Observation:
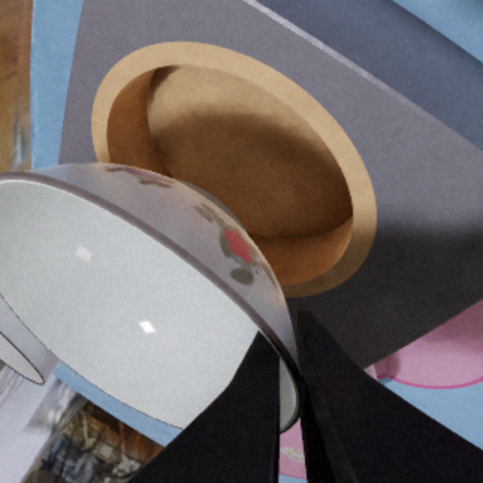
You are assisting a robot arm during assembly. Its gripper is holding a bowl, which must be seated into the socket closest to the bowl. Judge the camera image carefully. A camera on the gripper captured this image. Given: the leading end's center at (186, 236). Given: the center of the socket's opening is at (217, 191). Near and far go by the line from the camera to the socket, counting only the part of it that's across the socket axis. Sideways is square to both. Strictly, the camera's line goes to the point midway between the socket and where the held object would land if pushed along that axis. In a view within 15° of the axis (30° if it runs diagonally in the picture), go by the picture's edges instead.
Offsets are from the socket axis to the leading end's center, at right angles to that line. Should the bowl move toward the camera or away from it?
toward

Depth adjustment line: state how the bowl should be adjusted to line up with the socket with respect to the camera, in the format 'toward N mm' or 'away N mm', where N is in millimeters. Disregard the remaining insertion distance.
toward 7.1 mm

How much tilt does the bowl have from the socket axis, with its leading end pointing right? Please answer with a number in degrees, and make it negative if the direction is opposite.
0

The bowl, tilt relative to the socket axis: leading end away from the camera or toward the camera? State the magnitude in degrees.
3° away

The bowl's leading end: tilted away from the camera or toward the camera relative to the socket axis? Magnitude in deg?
3° away

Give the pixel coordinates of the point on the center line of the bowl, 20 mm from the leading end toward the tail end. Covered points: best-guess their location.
(150, 287)

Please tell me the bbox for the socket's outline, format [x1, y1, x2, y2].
[107, 64, 353, 285]

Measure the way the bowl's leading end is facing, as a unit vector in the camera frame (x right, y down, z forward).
[0.32, -0.48, 0.81]

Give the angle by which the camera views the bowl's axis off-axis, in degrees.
53

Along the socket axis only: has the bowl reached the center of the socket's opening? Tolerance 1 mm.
No

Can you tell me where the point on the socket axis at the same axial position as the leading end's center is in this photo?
(194, 223)

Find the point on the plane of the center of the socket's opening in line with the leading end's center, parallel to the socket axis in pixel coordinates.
(209, 205)

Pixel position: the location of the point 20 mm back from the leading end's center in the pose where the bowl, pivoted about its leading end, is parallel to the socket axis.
(148, 288)

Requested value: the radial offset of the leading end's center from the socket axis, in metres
0.0072
